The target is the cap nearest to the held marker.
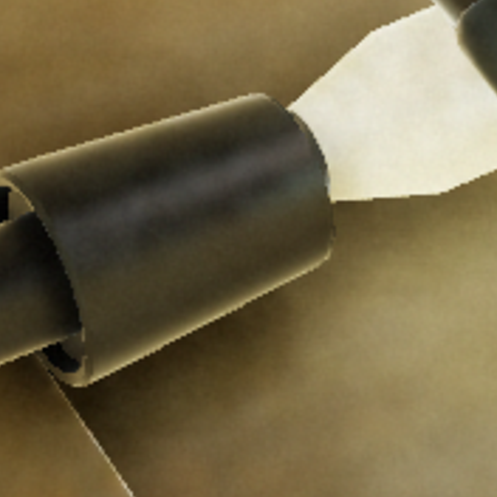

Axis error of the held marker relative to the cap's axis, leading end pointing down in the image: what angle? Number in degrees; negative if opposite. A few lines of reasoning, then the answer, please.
Leading end at (304, 156)
10 mm back along its center line: (408, 111)
If it were straight, that would be at (410, 113)
The difference has a component of 2.9 px up in the image
At about 12.18 px/mm, that's 2.9 / 12.18 = 0.2 mm
Its rear end leans asin(0.2 / 10) = 1° that way, so its leading end points down in the image
Final answer: 1

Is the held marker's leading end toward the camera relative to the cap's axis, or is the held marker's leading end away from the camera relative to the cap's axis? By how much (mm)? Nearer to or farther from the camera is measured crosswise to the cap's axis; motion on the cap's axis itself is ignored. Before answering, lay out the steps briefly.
Leading end at (304, 156), cap at (286, 179)
Gap along the axis ≈ 1.7 mm
Pushed straight in, it lands at (286, 163)
Its miss has a component of 6.4 px toward the camera
Scale that way ≈ 4.34 px/mm
Offset = 6.4 / 4.34 = 1.5 mm
Final answer: toward, 1.5 mm

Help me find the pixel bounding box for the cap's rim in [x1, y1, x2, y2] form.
[243, 96, 329, 261]

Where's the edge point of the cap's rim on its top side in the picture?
(252, 96)

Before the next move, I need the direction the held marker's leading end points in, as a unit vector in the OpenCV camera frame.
[-0.84, 0.36, -0.41]
